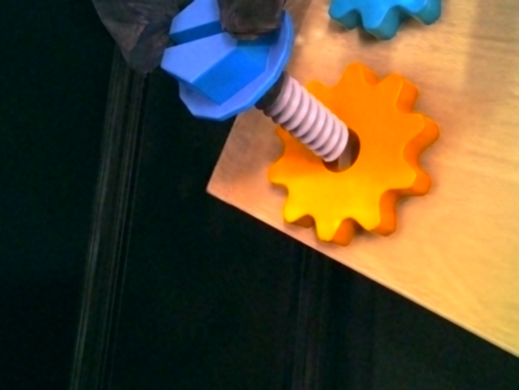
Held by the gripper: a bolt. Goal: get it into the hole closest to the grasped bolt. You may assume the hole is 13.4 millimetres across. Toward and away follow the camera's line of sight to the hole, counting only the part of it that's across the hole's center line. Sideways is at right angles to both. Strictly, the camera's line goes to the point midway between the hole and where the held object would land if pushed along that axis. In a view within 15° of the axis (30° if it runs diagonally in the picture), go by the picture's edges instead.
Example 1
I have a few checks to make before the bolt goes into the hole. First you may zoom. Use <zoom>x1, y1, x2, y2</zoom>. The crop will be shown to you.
<zoom>210, 50, 380, 220</zoom>
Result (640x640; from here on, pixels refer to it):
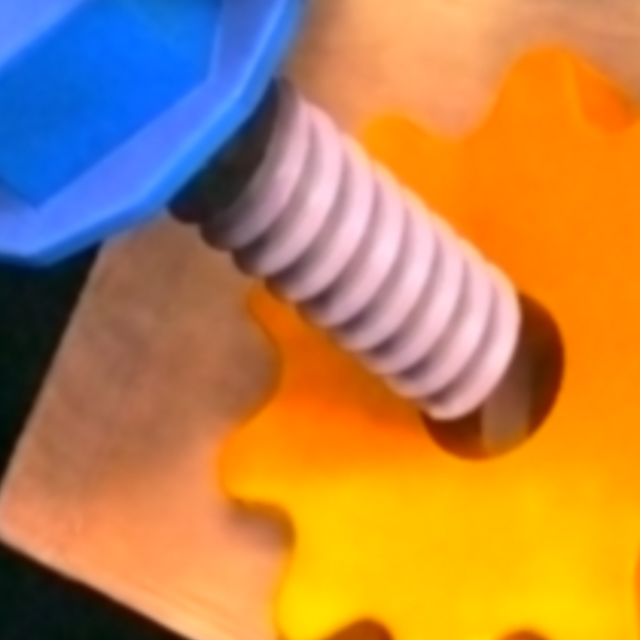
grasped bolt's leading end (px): [468, 357]
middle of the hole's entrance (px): [488, 376]
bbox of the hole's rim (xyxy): [417, 292, 563, 459]
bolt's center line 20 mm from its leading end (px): [323, 235]
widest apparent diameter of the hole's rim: 175 px
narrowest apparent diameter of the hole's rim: 136 px
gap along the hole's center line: 4 mm
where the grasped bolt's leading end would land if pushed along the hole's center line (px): [494, 370]

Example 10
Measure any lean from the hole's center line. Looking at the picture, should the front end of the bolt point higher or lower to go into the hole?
higher

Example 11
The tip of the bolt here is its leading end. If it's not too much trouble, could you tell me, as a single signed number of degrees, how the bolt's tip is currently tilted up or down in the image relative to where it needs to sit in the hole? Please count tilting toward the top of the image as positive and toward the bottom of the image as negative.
-9°

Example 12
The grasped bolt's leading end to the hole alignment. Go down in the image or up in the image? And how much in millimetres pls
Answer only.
1 mm down

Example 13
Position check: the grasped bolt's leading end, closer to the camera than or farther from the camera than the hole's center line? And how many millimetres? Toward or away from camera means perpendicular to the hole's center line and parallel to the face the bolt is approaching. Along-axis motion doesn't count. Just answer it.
0 mm
